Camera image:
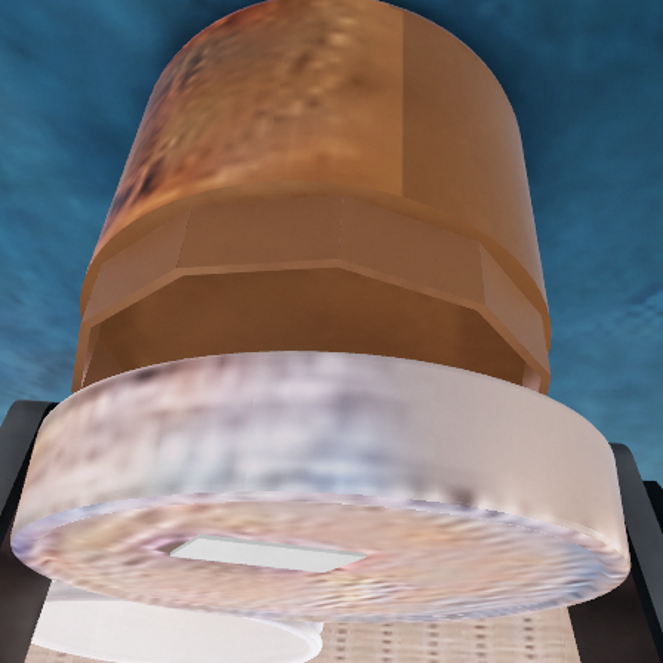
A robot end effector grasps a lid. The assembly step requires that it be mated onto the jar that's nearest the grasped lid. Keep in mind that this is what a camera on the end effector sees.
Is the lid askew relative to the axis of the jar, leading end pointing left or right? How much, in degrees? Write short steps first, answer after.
Leading end at (327, 481)
10 mm back along its center line: (324, 547)
If it were straight, that would be at (322, 546)
The difference has a component of 1.4 px right
At about 6.81 px/mm, that's 1.4 / 6.81 = 0.2 mm
Its rear end leans asin(0.2 / 10) = 1° that way, so its leading end points left
Answer: left, 1 degree
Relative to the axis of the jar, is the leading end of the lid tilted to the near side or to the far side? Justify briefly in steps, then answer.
If it were straight, the lid would be seen about 67° from end-on
It's seen about 72° from end-on
Its rear end leans 72 - 67 = 5° to the far side, so its leading end points to the near side
Answer: near side
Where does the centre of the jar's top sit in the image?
(311, 416)
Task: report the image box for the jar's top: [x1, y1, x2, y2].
[72, 257, 547, 504]
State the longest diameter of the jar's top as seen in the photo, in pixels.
476 px
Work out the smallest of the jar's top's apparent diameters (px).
247 px
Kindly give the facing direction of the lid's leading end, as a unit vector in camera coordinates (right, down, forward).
[0.03, -0.86, 0.52]
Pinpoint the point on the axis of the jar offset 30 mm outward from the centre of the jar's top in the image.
(294, 609)
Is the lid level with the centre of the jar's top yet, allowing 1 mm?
no
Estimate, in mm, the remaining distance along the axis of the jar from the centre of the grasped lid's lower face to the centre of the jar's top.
10.9 mm
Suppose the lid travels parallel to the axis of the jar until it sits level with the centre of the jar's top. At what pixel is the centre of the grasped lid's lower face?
(331, 419)
